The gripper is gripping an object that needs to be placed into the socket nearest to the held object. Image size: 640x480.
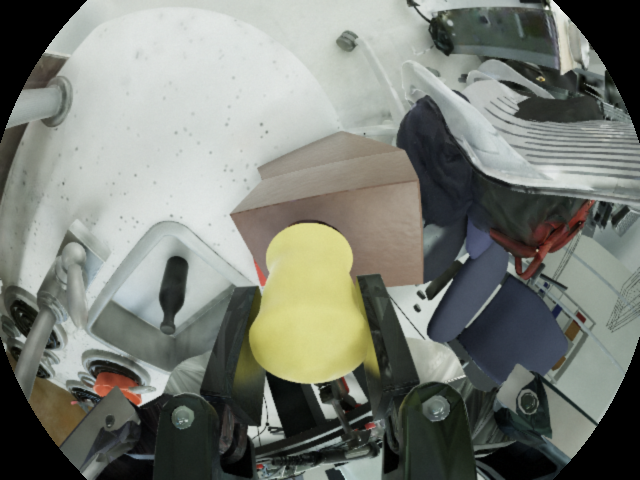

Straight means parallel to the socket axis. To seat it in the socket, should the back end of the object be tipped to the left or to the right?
left
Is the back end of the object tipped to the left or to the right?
right
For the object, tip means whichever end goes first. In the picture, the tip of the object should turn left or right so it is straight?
right
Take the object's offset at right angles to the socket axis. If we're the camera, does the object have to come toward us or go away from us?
away from us
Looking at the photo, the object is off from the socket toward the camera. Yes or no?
Yes
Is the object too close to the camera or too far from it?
Too close
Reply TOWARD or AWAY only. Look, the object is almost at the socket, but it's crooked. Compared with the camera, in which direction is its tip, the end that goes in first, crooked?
AWAY
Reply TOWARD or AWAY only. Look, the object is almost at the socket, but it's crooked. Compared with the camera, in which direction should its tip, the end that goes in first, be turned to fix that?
TOWARD
